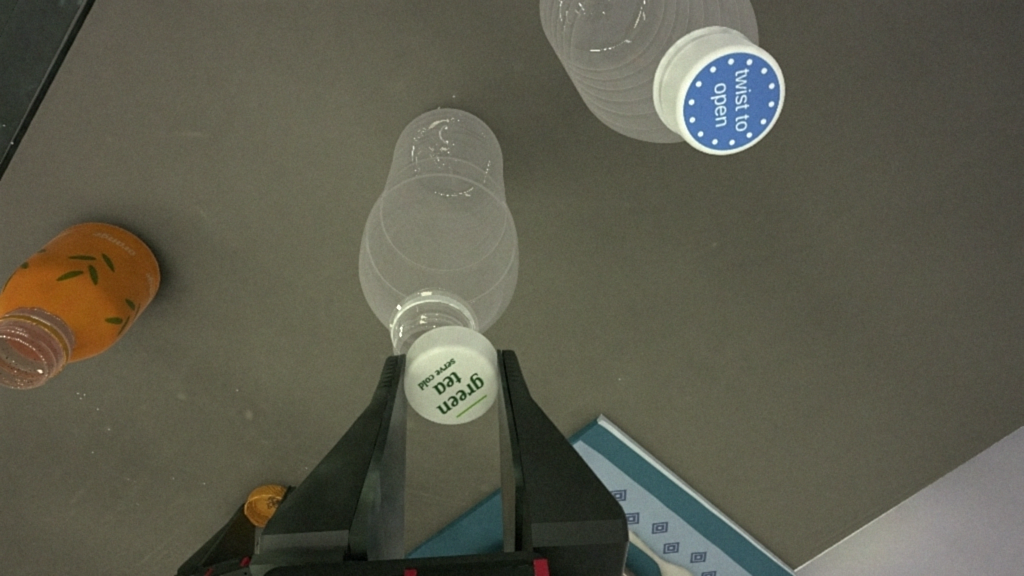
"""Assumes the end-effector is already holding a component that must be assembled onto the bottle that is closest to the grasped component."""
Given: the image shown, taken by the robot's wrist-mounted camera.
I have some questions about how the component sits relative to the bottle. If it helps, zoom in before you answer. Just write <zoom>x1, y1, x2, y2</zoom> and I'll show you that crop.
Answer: <zoom>310, 240, 530, 460</zoom>
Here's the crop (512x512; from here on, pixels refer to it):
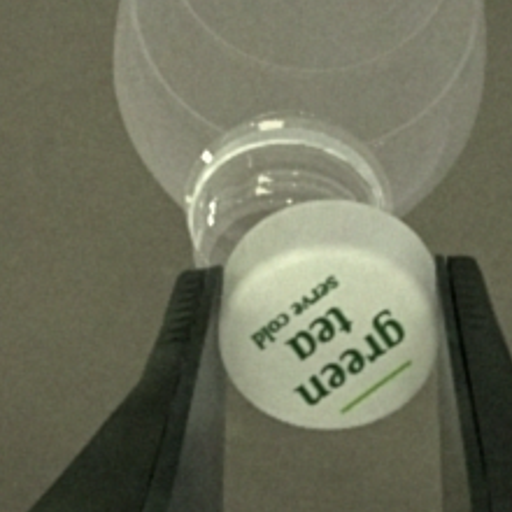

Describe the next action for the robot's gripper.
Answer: Swing the component's tail end 5° away from the camera, pivoting on its leading end. Move the component 7 mm left and 3 mm away from the camera. Then guide it straight on.
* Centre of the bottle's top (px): [283, 270]
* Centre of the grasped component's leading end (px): [331, 293]
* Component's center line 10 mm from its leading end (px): [330, 333]
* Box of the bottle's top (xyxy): [198, 201, 366, 336]
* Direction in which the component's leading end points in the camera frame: [-0.07, -0.43, 0.90]
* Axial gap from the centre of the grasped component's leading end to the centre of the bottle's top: 9 mm
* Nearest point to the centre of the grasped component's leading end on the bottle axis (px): [280, 307]
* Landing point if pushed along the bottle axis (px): [332, 256]
